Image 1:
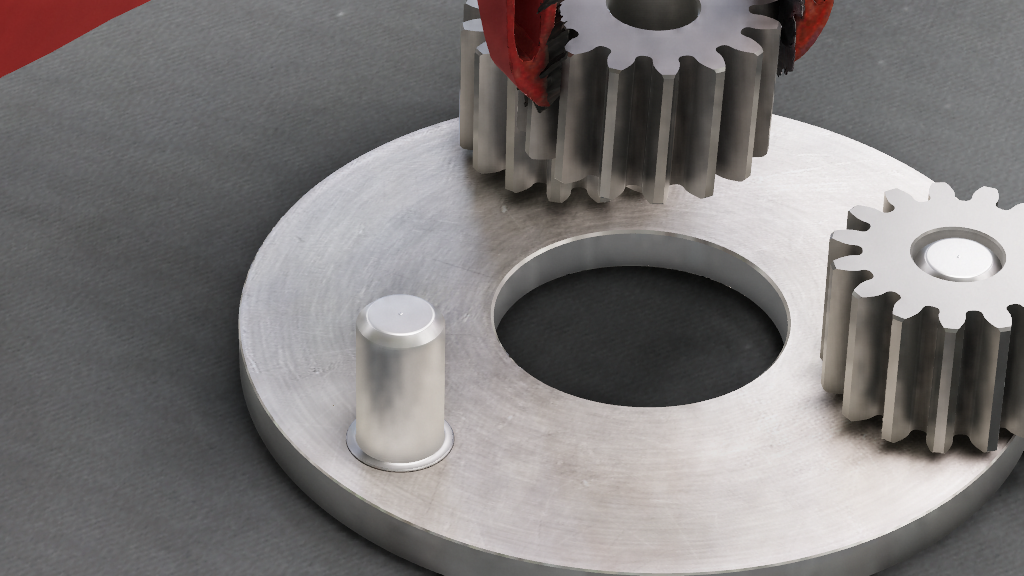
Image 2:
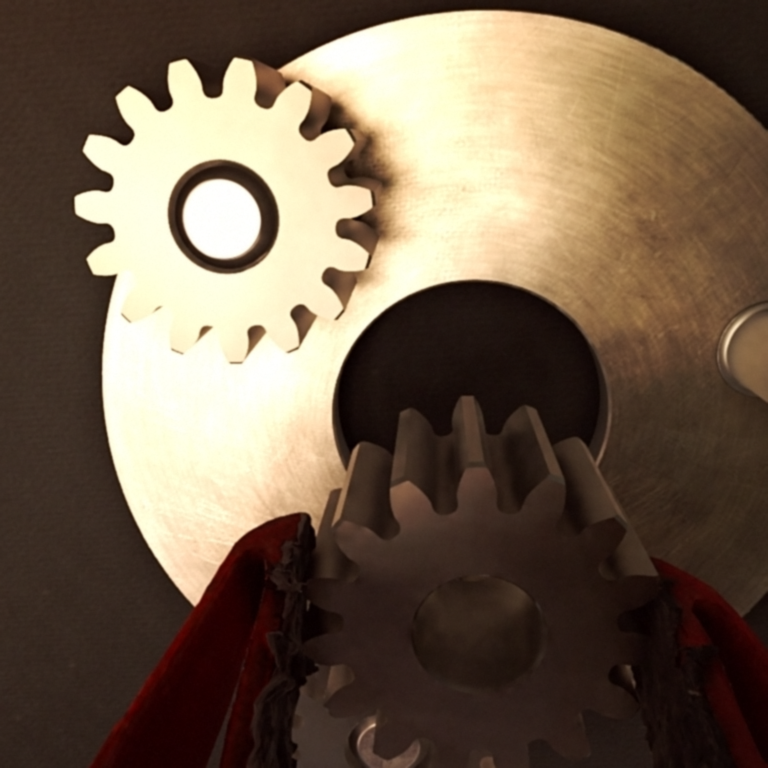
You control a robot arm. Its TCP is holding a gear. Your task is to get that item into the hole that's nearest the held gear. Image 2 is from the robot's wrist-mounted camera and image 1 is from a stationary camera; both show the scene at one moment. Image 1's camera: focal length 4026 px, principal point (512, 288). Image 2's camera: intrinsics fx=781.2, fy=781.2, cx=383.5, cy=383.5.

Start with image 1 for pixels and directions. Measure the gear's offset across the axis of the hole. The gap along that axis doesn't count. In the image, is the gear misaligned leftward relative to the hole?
Yes

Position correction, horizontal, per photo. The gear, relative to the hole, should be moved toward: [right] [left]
Right

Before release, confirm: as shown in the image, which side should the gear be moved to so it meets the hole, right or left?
Right

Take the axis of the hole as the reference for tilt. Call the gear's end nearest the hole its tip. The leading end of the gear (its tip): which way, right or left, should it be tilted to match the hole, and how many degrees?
Right, 2°

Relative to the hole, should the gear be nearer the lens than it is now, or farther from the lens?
Nearer
